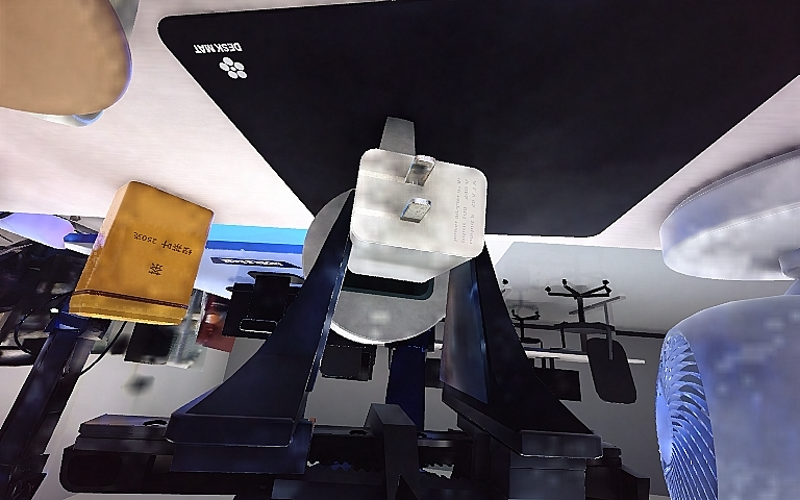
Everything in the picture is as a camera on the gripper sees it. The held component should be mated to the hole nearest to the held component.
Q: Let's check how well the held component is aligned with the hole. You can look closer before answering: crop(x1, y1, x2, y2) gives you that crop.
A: crop(250, 50, 520, 320)
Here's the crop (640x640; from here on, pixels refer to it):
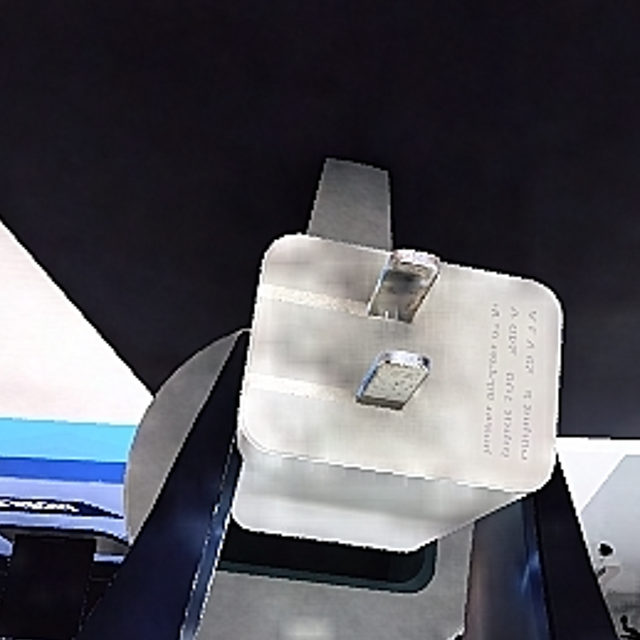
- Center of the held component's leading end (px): [337, 470]
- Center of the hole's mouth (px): [324, 491]
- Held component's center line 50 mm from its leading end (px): [386, 398]
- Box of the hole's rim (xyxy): [202, 397, 433, 586]
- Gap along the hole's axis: 8.0 mm
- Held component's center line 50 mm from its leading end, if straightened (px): [397, 374]
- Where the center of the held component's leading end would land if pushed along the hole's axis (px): [330, 481]
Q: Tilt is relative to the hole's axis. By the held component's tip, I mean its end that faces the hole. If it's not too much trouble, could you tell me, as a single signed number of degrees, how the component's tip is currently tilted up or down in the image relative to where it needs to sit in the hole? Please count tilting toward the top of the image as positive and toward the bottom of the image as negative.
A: +5°
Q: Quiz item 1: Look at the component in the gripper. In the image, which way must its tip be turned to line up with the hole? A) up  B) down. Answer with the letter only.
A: B
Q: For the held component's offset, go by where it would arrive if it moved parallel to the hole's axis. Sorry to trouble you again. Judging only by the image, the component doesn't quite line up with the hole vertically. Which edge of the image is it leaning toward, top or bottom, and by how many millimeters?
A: Top, 2.4 mm
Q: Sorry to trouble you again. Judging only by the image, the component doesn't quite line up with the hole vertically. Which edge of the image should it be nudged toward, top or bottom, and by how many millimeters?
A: Bottom, 2.4 mm
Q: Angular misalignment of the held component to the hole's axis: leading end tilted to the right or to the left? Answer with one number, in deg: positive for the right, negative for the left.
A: +2
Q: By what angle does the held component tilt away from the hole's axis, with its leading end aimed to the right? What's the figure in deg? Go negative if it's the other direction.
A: +2
